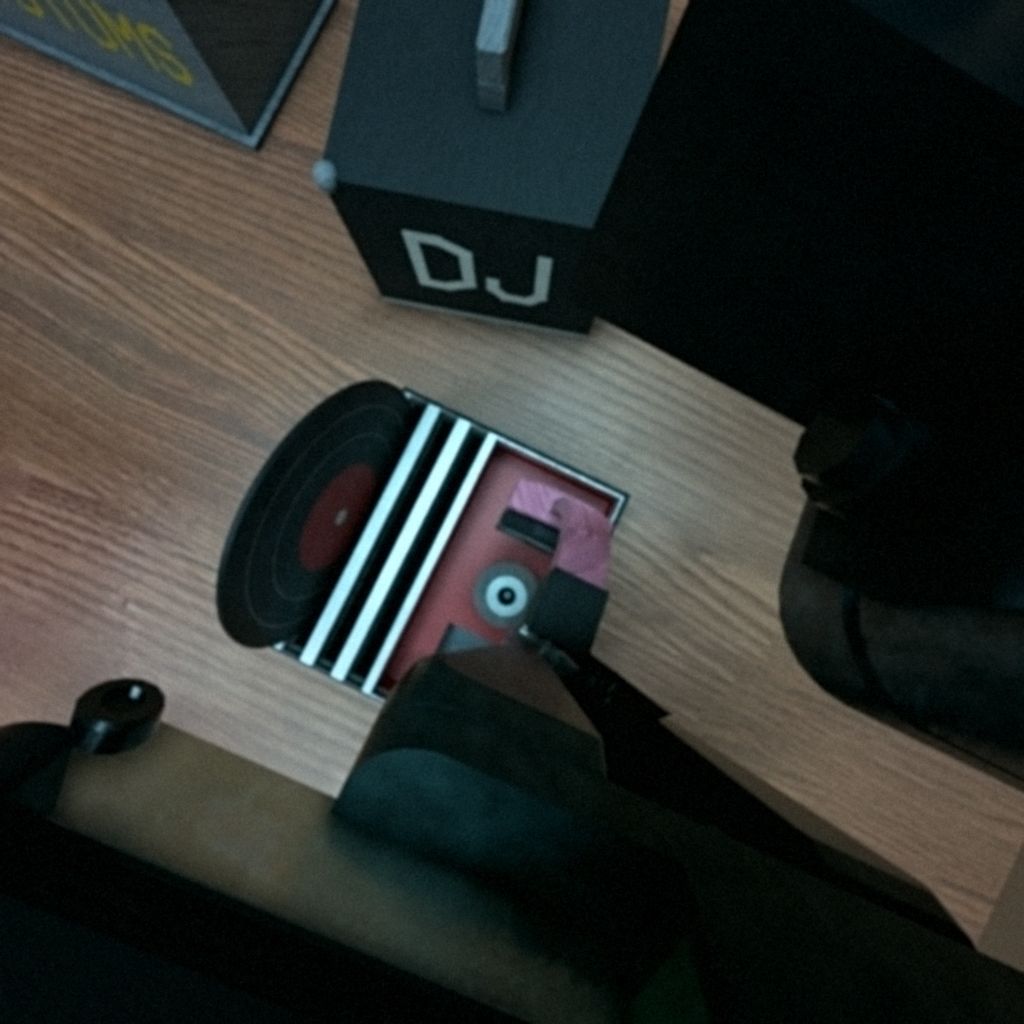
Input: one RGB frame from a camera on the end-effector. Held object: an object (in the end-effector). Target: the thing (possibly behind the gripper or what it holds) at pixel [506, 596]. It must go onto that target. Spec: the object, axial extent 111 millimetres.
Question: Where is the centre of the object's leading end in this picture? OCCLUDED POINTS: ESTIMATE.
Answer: (506, 605)
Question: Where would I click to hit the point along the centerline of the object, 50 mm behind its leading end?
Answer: (516, 626)
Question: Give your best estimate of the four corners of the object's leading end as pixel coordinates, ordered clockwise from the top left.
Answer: (535, 494), (574, 514), (476, 718), (435, 700)
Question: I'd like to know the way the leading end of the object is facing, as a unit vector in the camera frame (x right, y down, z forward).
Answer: [-0.09, 0.04, 1.00]
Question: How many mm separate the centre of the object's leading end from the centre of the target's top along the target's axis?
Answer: Can't tell exactly from nearly end-on: roughly 26 to 53 mm. A look from the side would help.
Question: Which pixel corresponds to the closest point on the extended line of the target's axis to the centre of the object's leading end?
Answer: (506, 605)
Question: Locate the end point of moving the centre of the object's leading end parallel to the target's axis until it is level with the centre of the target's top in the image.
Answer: (506, 595)
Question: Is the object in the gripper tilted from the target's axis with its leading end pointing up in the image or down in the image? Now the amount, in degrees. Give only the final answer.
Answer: Up, 1°
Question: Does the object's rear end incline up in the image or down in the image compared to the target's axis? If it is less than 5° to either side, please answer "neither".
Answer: neither
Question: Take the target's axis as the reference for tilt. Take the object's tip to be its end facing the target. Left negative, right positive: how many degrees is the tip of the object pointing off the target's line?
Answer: -5°
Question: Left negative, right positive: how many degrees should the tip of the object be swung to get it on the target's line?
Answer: 5°
